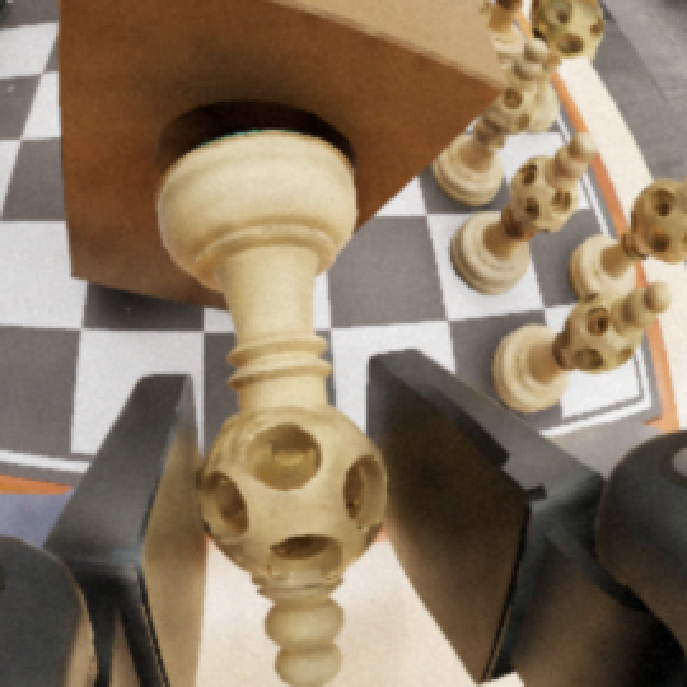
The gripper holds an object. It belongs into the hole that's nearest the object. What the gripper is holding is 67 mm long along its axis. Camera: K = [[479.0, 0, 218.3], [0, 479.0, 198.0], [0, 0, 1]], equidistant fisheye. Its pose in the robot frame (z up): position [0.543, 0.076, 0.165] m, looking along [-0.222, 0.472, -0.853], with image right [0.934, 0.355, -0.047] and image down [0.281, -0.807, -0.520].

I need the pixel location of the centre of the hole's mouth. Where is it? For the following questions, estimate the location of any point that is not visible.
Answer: (255, 170)
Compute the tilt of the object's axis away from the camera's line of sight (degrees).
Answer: 56
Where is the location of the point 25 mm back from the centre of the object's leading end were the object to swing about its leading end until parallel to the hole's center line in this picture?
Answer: (236, 359)
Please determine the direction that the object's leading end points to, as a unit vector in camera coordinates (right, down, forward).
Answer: [-0.09, -0.83, 0.55]
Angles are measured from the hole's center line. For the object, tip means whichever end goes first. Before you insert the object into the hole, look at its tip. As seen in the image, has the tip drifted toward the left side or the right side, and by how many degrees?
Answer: The left side, 12 degrees
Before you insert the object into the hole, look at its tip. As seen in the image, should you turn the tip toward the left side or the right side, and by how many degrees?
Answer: The right side, 12 degrees
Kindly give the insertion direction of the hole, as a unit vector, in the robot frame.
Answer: [-0.24, 0.97, 0.00]
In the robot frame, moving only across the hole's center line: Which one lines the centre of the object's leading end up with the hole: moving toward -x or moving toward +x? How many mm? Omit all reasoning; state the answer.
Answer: 0 mm
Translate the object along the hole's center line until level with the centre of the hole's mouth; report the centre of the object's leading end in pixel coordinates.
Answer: (258, 155)
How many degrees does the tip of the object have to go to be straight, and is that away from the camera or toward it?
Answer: 3°, toward the camera
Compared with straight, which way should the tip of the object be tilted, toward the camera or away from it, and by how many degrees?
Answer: Toward the camera, 3°
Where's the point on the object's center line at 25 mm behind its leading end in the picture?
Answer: (278, 357)
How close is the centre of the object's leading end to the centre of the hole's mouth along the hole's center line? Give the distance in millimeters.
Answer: 7 mm
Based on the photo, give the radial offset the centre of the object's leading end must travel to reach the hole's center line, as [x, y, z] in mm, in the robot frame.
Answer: [-0.3, -0.1, -4.1]
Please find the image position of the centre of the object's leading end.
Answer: (254, 191)
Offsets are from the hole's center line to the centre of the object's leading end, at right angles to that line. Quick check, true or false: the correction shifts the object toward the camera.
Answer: False
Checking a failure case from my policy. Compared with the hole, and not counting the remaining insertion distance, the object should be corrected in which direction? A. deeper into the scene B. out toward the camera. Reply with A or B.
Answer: A
